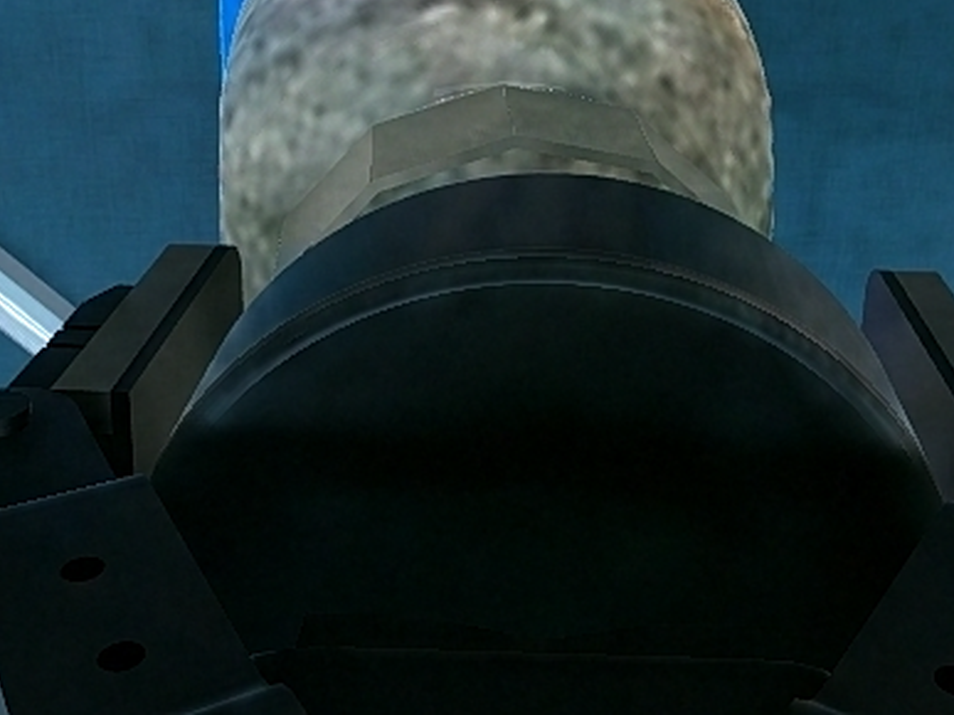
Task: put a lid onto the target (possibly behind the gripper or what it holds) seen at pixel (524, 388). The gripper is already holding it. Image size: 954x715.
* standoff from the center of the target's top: 25.3 mm
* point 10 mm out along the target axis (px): [534, 439]
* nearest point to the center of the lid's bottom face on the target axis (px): [551, 531]
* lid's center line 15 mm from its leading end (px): [544, 612]
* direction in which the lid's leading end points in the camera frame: [-0.02, -0.29, 0.96]
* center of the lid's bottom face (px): [548, 507]
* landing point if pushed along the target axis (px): [521, 368]
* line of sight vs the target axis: 31.1°
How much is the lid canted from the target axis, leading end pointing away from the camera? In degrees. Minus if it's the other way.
4.1
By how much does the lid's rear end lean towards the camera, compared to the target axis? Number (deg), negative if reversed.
4.1
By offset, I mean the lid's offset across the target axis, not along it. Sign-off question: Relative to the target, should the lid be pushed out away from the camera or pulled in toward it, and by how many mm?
Out away from the camera, 2.6 mm
